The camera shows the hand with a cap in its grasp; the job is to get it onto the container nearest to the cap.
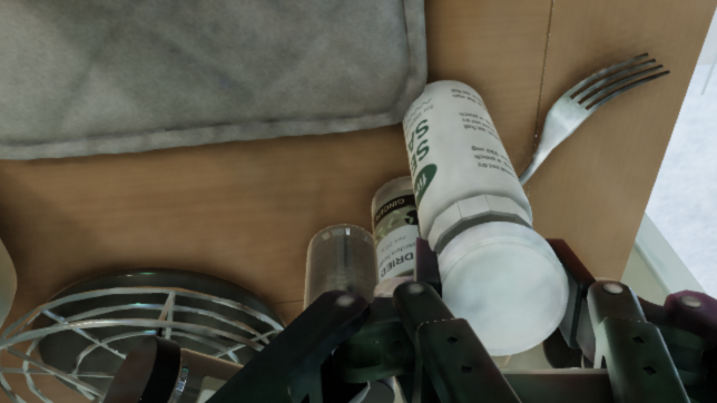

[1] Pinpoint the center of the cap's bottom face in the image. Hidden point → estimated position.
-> (496, 279)

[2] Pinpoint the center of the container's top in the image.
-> (484, 250)

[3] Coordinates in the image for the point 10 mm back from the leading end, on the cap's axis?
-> (501, 296)

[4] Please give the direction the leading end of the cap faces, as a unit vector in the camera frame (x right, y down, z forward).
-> [-0.04, -0.31, 0.95]

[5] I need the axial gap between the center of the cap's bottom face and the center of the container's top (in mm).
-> 9.7 mm

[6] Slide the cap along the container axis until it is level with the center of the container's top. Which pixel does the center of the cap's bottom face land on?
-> (488, 257)

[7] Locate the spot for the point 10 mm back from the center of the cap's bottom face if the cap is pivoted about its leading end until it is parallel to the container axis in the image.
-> (504, 304)

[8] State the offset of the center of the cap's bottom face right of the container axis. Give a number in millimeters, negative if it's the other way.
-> 0.7

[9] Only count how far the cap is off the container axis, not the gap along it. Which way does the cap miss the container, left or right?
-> right

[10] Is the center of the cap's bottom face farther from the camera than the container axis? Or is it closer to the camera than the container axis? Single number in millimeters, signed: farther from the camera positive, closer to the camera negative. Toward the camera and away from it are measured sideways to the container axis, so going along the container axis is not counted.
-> 4.4

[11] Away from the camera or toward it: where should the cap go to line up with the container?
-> Toward it

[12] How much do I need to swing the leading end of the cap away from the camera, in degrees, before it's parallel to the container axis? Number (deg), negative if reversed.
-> -21.5

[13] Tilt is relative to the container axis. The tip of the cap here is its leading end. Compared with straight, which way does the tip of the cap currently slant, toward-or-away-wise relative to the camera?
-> Away from the camera
